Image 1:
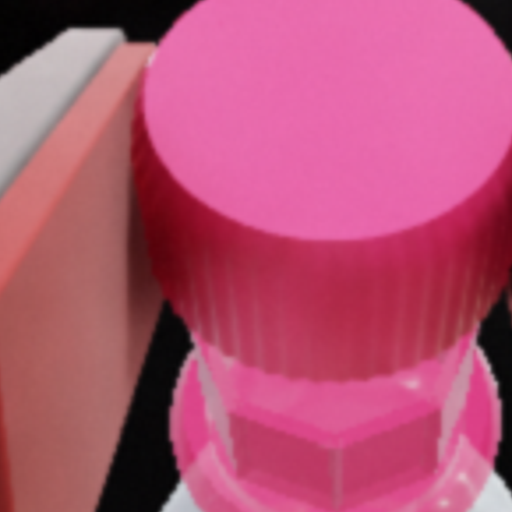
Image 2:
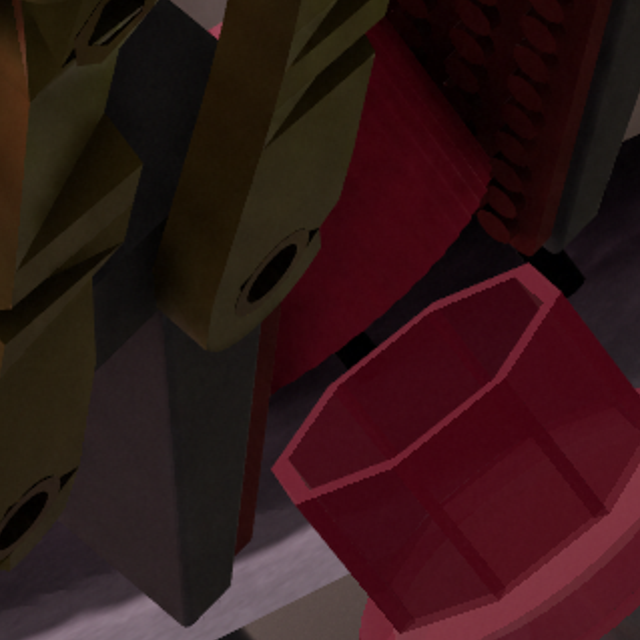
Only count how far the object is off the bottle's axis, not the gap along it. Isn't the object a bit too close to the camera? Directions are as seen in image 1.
No
